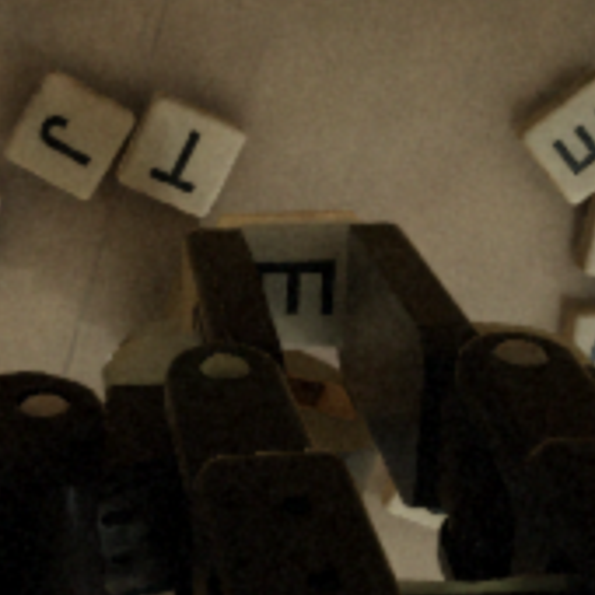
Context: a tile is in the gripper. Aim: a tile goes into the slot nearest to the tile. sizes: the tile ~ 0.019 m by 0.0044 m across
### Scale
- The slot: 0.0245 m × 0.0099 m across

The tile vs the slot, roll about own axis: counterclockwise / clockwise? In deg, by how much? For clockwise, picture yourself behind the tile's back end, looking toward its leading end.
0°
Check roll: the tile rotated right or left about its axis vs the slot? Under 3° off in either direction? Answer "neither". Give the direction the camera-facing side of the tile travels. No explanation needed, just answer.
neither
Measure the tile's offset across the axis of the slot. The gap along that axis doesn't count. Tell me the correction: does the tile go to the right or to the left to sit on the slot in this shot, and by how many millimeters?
To the left, 2.6 millimeters
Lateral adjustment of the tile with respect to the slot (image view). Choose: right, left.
Left
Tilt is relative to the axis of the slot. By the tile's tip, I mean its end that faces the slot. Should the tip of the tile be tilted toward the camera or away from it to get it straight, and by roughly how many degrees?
Toward the camera, 7°
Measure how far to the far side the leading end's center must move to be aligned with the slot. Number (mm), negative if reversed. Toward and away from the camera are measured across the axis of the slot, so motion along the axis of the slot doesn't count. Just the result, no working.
+10.2
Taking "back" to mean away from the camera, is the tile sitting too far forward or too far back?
too far forward
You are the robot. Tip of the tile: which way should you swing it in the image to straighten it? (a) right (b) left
b
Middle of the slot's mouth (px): (253, 380)
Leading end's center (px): (284, 345)
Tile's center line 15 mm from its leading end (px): (288, 244)
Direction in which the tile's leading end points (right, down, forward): [0.04, 0.93, 0.36]
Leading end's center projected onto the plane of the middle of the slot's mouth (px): (262, 412)
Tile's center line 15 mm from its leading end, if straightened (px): (318, 246)
